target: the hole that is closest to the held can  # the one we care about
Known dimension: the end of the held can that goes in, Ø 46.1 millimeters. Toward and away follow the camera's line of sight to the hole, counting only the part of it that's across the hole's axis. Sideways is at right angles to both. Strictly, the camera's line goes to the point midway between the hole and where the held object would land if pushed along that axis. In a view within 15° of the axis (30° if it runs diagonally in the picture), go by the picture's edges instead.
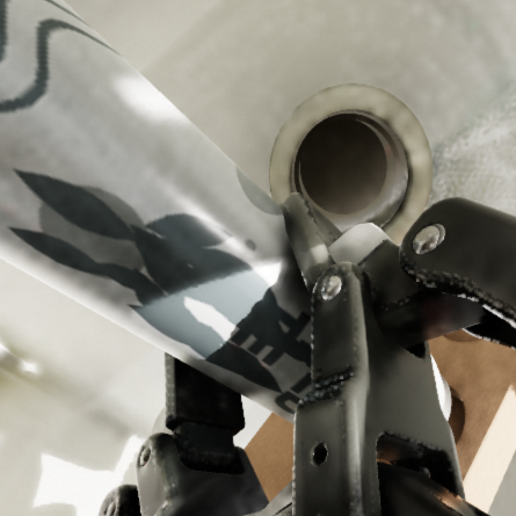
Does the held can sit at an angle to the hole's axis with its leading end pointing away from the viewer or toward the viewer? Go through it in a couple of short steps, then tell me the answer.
If it were straight, the held can would be seen about 47° from end-on
It's seen about 46° from end-on
Its back end leans 47 - 46 = 1° toward the viewer, so its leading end points away from the viewer
Answer: Away
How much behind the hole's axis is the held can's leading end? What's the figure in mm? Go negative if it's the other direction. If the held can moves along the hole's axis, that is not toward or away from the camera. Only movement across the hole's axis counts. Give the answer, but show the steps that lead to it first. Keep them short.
Leading end at (404, 412), hole at (411, 424)
Gap along the axis ≈ 12.1 mm
Pushed straight in, it lands at (418, 428)
Its miss has a component of 7.4 px toward the viewer
Scale that way ≈ 1.76 px/mm
Offset = 7.4 / 1.76 = 4.2 mm
Answer: -4.2
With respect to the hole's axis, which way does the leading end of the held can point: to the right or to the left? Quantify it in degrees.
9 deg right
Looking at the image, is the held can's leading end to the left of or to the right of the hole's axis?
Right
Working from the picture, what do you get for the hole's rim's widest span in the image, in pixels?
112
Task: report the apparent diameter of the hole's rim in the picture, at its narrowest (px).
83
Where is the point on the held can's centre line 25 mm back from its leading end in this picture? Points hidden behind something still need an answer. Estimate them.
(364, 382)
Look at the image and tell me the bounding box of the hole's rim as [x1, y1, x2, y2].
[365, 380, 465, 477]
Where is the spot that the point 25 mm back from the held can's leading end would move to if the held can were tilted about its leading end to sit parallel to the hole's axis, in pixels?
(371, 374)
